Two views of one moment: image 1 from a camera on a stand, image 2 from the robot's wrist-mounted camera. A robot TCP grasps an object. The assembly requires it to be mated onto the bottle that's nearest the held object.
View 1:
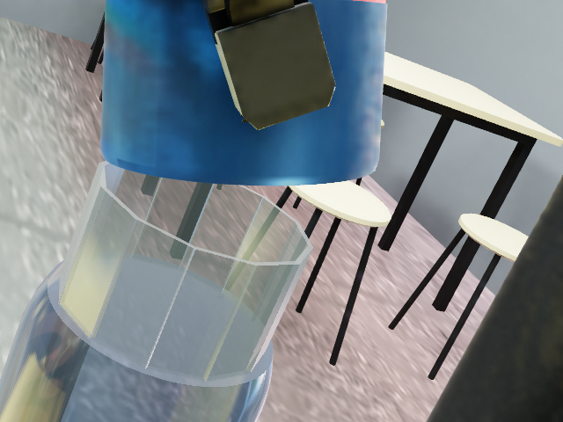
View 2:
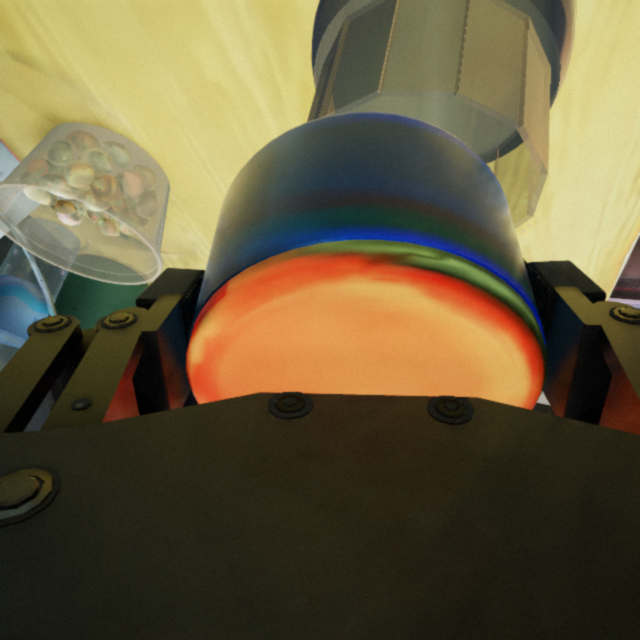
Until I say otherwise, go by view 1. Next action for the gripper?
Swing the object's tail end 20° right and 5° toward the camera, pivoting on its leading end. Move the object 3 mm left and 9 mm away from the camera. Then slide it straight on.
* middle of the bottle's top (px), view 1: [208, 206]
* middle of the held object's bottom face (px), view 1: [240, 157]
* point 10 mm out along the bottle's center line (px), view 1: [222, 170]
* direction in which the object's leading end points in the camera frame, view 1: [-0.05, 0.97, 0.23]
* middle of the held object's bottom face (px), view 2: [361, 247]
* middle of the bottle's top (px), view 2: [415, 189]
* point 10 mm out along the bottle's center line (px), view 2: [409, 224]
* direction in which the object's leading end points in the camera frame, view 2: [0.05, -0.73, 0.68]
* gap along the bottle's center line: 17 mm
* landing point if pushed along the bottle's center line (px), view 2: [373, 186]
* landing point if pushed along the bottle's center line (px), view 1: [213, 222]
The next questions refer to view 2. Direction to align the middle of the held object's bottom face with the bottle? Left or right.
right
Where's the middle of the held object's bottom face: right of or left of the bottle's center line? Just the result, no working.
left
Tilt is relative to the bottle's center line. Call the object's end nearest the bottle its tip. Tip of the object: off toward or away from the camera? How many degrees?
Away, 19°
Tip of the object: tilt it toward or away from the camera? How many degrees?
Toward, 19°
